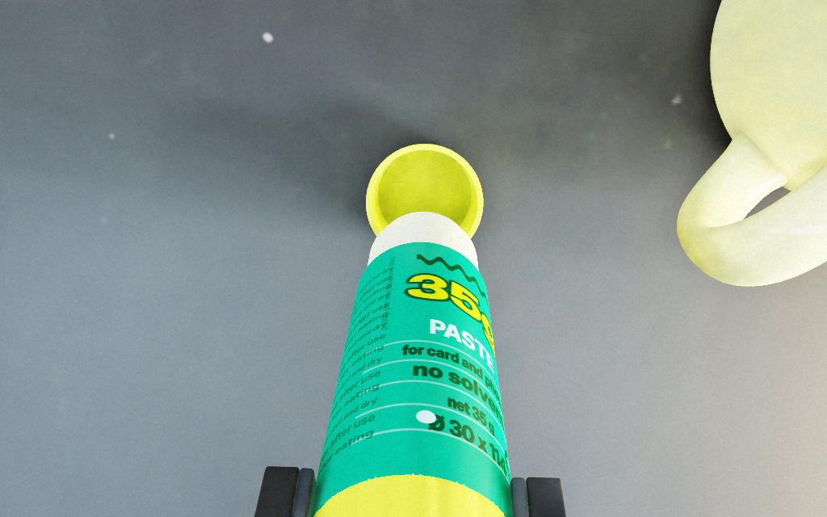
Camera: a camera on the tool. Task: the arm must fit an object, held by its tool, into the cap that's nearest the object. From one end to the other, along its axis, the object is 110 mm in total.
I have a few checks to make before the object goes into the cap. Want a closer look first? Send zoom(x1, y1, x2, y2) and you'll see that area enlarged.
zoom(90, 27, 580, 517)
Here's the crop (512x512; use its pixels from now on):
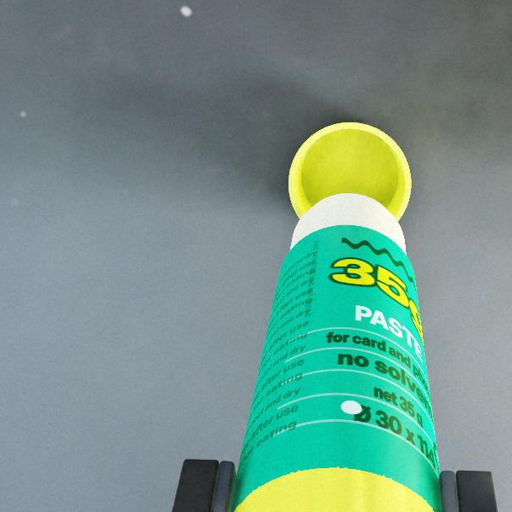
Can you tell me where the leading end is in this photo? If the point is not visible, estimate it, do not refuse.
(348, 238)
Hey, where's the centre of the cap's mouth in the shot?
(349, 184)
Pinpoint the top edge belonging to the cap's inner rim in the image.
(350, 128)
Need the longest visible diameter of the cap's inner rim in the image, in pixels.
111 px
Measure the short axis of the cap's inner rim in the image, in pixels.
108 px
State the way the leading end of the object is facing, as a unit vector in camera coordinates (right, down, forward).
[0.03, -0.44, 0.90]
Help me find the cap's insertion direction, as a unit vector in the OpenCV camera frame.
[0.01, -0.17, 0.99]
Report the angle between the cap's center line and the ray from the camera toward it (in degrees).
5.1 deg
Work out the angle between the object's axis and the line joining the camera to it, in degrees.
26.1 deg
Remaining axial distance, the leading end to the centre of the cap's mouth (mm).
Unclear from nearly end-on: about 0 to 19 mm. A look from the side would settle it.
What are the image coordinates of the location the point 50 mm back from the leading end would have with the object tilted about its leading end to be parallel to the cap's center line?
(348, 284)
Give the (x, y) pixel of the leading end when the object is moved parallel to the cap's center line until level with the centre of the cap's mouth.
(348, 235)
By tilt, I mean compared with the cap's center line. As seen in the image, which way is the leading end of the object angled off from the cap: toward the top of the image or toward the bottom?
top
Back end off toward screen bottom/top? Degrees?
Toward screen bottom, 16.8°
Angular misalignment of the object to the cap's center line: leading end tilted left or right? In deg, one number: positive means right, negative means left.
1.0
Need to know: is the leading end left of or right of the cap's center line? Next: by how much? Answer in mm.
left, 0.3 mm
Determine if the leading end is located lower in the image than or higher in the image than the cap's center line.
lower
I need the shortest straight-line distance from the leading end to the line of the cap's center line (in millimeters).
12.8 mm
